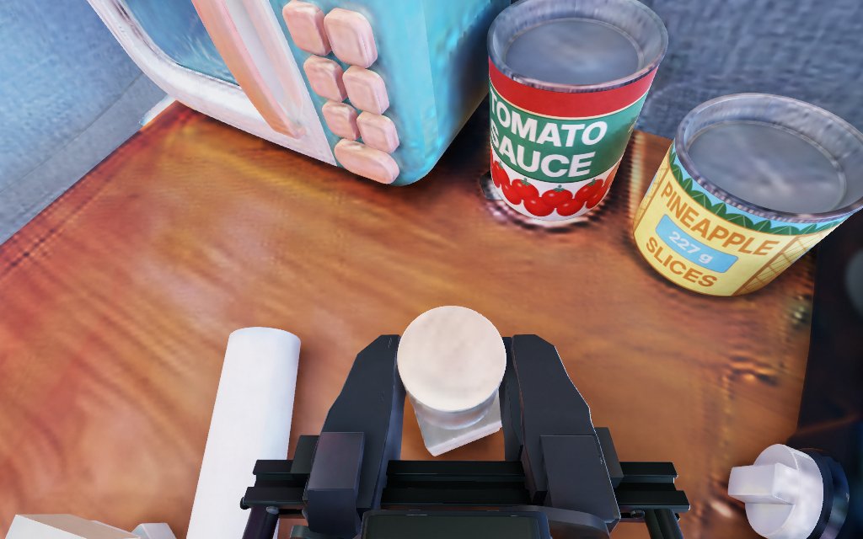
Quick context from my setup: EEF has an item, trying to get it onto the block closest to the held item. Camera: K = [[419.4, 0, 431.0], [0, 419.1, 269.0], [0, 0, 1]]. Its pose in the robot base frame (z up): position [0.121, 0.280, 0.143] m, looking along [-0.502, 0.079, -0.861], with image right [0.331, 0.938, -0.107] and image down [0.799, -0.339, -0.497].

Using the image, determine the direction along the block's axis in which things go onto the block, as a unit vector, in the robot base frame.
[0.00, 0.00, -1.00]

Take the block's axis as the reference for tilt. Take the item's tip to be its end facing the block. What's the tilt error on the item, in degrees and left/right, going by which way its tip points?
4° left

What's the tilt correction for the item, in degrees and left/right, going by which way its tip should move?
4° right

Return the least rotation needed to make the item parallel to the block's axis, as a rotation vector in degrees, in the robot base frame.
[3, -1, 0]

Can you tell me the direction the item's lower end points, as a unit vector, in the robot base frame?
[-0.03, -0.06, -1.00]

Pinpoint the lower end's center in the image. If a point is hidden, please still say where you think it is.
(451, 382)

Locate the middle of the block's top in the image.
(454, 391)

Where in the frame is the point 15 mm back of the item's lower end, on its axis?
(451, 369)

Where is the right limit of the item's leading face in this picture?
(496, 382)

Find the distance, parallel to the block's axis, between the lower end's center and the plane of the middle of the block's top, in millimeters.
Can't tell exactly when looking along the axis: roughly 1 to 17 mm. A side view would settle it.

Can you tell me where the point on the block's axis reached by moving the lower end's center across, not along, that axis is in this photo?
(452, 383)

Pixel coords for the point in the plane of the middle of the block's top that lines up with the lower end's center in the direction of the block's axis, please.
(453, 391)
